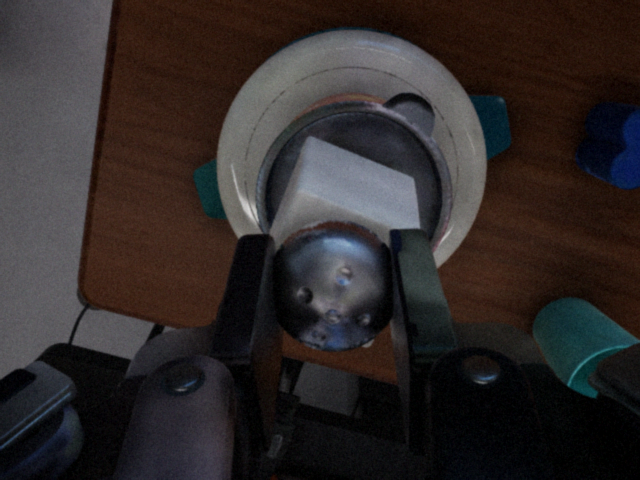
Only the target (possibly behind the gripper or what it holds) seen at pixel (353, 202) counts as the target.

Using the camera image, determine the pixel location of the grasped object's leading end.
(339,208)

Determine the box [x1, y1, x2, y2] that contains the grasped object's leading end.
[267, 133, 415, 277]

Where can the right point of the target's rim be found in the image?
(442,203)

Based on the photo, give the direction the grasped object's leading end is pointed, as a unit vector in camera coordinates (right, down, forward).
[0.05, -0.27, 0.96]

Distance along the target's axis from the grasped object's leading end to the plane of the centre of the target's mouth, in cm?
Hard to tell from nearly end-on: roughly 0 to 1.7 cm. A look from the side would help.

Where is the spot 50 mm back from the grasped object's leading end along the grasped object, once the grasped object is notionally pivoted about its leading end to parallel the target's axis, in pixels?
(337,264)

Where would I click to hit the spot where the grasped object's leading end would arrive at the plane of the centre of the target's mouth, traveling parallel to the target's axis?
(340,200)

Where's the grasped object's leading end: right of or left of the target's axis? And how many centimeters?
left, 0.4 cm

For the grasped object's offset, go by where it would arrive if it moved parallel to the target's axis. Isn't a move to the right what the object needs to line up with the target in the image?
Yes

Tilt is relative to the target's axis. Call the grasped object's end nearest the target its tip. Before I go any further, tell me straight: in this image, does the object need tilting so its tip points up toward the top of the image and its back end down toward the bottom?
Yes

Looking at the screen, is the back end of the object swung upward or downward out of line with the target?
upward

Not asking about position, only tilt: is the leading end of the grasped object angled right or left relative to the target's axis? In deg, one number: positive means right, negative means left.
0

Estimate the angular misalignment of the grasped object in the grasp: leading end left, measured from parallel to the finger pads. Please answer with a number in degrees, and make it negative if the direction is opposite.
-1

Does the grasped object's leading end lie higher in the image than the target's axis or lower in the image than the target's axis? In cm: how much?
higher, 0.1 cm

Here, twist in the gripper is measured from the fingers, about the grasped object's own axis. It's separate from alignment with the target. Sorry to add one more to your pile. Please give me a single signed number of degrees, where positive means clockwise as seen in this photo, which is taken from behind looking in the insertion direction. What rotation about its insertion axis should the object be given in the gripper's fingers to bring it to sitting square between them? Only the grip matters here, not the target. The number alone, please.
-25

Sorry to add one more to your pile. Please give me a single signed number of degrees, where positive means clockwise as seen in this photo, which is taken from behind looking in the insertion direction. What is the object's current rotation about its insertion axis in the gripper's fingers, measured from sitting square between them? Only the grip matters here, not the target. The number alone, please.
25
